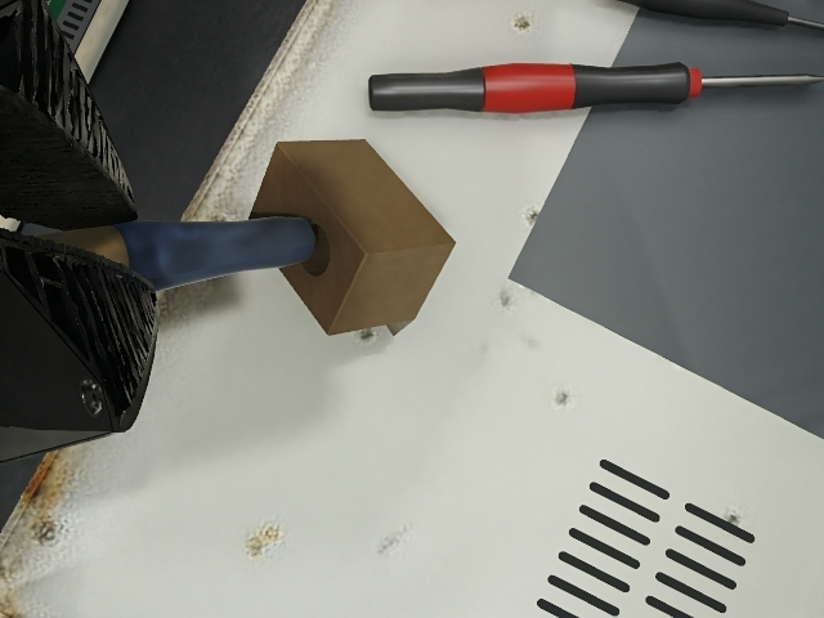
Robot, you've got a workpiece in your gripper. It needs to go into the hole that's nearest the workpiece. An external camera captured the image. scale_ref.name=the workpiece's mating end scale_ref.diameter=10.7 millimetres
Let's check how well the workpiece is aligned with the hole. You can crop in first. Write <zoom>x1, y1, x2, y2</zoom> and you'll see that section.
<zoom>120, 170, 350, 400</zoom>
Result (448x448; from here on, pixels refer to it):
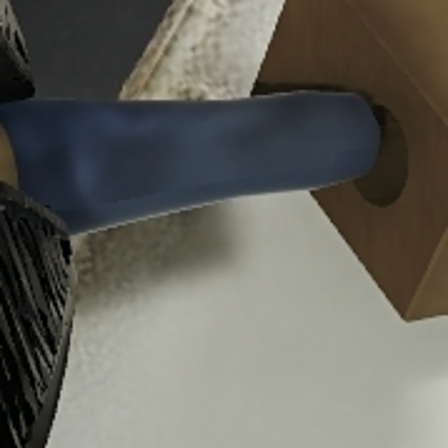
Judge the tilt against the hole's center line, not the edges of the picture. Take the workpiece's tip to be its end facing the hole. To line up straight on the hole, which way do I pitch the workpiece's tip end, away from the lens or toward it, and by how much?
Away from the lens, 2°
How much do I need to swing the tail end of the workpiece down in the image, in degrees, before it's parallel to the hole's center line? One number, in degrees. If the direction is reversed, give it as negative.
0
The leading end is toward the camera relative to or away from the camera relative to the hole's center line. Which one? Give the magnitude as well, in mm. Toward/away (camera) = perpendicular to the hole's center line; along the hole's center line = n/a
1.8 mm toward
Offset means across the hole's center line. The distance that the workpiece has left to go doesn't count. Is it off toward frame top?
Yes
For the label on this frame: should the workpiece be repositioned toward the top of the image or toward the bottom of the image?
Bottom
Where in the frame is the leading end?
(369, 133)
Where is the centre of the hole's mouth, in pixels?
(376, 155)
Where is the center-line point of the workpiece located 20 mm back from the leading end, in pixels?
(211, 151)
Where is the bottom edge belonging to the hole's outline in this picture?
(383, 207)
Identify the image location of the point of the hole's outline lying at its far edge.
(346, 158)
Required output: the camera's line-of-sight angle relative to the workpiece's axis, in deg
56
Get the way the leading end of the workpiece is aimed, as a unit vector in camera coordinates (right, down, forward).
[0.76, -0.14, 0.63]
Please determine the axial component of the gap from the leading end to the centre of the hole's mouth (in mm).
2.0
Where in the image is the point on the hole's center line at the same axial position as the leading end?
(362, 156)
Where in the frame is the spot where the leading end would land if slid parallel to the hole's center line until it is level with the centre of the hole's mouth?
(383, 131)
